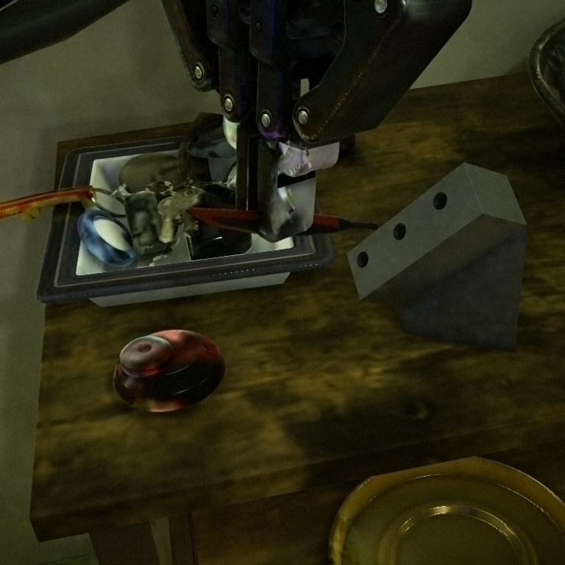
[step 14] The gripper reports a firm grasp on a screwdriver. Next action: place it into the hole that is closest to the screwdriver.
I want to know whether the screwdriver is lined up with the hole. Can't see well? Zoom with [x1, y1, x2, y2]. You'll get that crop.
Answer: [310, 160, 460, 310]
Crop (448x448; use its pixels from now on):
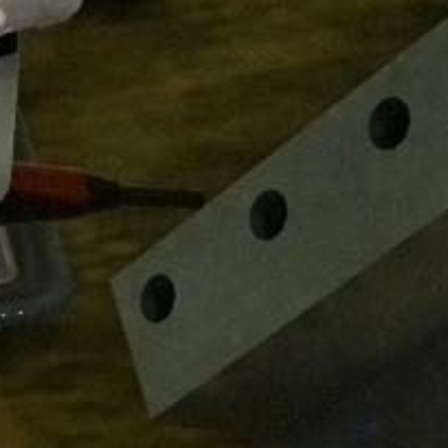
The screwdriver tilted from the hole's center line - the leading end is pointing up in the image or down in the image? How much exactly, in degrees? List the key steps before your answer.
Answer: Leading end at [197, 200]
30 mm back along its center line: [35, 189]
If it were straight, that would be at [28, 162]
The difference has a component of 24.1 px down in the image
At about 7.99 px/mm, that's 24.1 / 7.99 = 3.0 mm
Its rear end leans asin(3.0 / 30) = 6° that way, so its leading end points up in the image
So: 6° up
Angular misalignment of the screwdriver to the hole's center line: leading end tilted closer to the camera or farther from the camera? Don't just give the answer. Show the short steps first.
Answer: Leading end at [197, 200]
30 mm back along its center line: [35, 189]
If it were straight, that would be at [28, 162]
The difference has a component of 11.3 px closer to the camera
At about 5.11 px/mm, that's 11.3 / 5.11 = 2.2 mm
Its rear end leans asin(2.2 / 30) = 4° that way, so its leading end points farther from the camera
So: farther
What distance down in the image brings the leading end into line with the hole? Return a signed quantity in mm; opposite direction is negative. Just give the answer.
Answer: -0.1
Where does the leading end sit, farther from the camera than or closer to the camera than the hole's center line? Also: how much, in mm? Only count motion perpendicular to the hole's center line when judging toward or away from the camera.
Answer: 6.8 mm closer
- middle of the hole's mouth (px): [268, 215]
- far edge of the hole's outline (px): [250, 211]
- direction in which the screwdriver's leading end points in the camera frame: [0.75, 0.00, 0.66]
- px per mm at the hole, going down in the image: 7.2
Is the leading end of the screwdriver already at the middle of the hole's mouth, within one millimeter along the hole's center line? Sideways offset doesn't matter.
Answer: no
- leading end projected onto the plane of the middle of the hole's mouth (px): [302, 223]
